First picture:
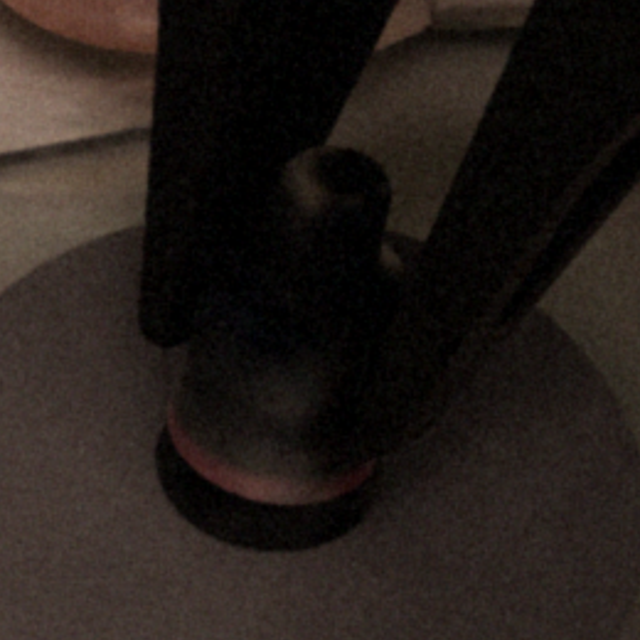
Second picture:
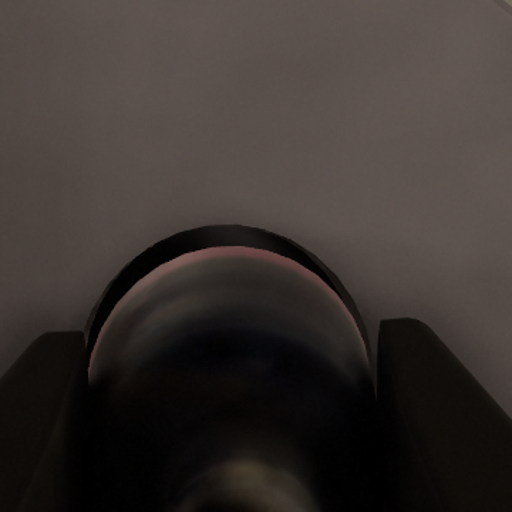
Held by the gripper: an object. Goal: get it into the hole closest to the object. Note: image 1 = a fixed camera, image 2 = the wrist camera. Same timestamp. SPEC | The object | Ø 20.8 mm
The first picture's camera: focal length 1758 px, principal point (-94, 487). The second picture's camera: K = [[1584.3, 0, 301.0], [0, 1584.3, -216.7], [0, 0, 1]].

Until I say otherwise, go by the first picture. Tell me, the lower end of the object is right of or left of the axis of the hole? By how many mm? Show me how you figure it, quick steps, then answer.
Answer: Leading end at (271, 435), hole at (268, 460)
Gap along the axis ≈ 3.6 mm
Pushed straight in, it lands at (267, 457)
Its miss has a component of 1.0 px left
Scale that way ≈ 10.07 px/mm
Offset = 1.0 / 10.07 = 0.1 mm
Answer: 0.1 mm left
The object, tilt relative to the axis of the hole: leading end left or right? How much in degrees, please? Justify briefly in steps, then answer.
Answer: Leading end at (271, 435)
30 mm back along its center line: (336, 183)
If it were straight, that would be at (302, 216)
The difference has a component of 29.1 px right
At about 11.75 px/mm, that's 29.1 / 11.75 = 2.5 mm
Its back end leans asin(2.5 / 30) = 5° that way, so its leading end points left
Answer: 5° left
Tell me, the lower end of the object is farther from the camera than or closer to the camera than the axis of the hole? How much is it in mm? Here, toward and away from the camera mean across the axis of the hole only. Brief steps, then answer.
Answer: Leading end at (271, 435), hole at (268, 460)
Gap along the axis ≈ 3.6 mm
Pushed straight in, it lands at (267, 457)
Its miss has a component of 2.7 px farther from the camera
Scale that way ≈ 7.73 px/mm
Offset = 2.7 / 7.73 = 0.3 mm
Answer: 0.3 mm farther
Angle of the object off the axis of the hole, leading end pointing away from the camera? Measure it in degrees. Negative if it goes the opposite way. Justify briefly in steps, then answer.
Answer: If it were straight, the object would be seen about 39° from end-on
It's seen about 50° from end-on
Its back end leans 50 - 39 = 11° farther from the camera, so its leading end points closer to the camera
Answer: -11
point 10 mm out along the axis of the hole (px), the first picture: (277, 396)
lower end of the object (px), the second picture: (229, 389)
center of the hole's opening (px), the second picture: (224, 380)
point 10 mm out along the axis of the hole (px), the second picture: (227, 394)
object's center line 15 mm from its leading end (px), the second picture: (234, 459)
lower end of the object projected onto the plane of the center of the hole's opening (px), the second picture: (228, 384)
